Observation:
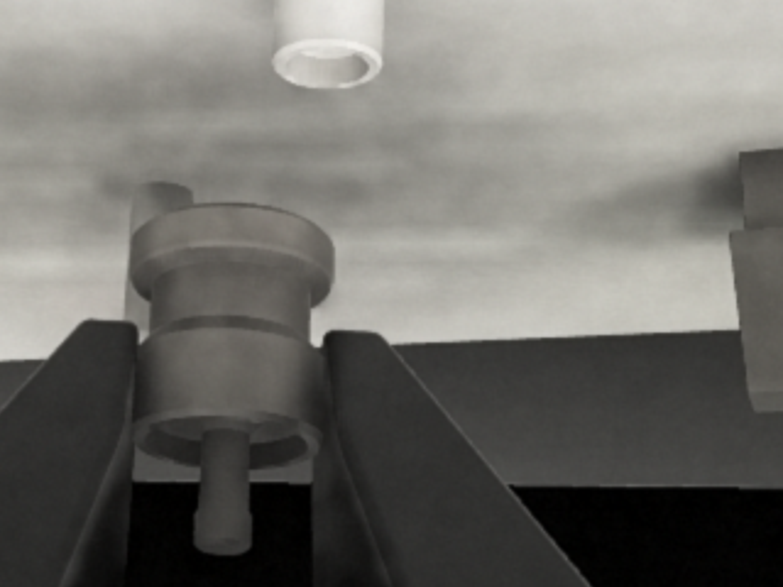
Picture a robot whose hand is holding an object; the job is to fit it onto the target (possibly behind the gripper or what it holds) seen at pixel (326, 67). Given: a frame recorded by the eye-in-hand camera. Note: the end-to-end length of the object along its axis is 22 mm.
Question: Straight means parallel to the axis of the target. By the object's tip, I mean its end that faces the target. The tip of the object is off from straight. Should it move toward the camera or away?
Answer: toward
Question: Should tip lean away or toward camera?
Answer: toward
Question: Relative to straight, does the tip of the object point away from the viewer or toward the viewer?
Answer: away
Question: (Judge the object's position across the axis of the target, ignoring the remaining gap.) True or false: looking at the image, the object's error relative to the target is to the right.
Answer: False
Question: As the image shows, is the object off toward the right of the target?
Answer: No
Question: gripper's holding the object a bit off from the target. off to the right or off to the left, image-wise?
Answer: to the left
